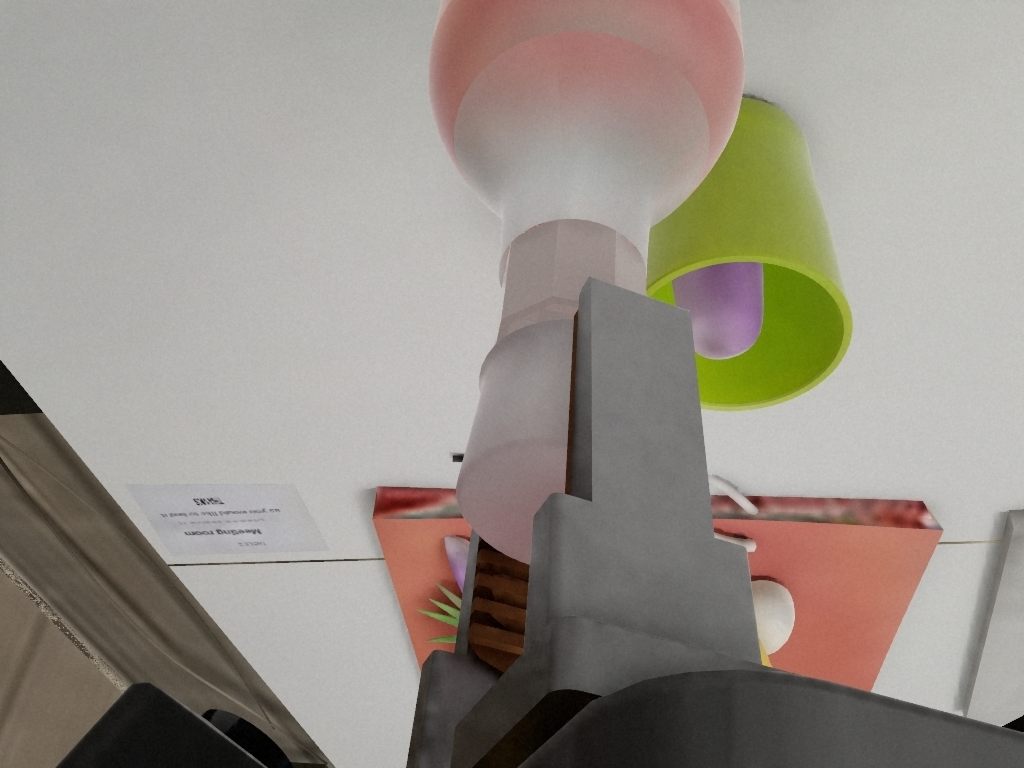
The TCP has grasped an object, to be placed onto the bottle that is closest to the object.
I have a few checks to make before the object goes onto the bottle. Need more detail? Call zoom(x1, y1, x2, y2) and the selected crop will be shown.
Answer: zoom(460, 280, 760, 580)
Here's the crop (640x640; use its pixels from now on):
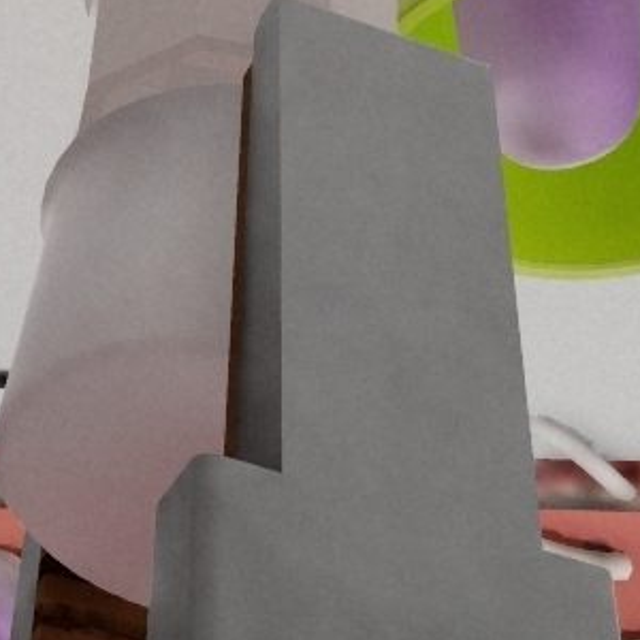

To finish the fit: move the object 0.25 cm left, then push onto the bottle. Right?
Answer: Not yet. Tilt the object's tail end 5° right and 2° away from the camera, pivoting on its leading end. Then make that move, and push it straight on.

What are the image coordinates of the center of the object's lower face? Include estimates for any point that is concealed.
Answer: [258, 249]

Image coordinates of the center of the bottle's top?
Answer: [229, 154]

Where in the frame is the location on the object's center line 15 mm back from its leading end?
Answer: [229, 411]

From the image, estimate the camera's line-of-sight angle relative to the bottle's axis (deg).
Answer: 47°

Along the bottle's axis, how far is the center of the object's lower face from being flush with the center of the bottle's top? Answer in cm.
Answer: 0.90 cm

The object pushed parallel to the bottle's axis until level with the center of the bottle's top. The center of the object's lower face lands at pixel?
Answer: [263, 156]
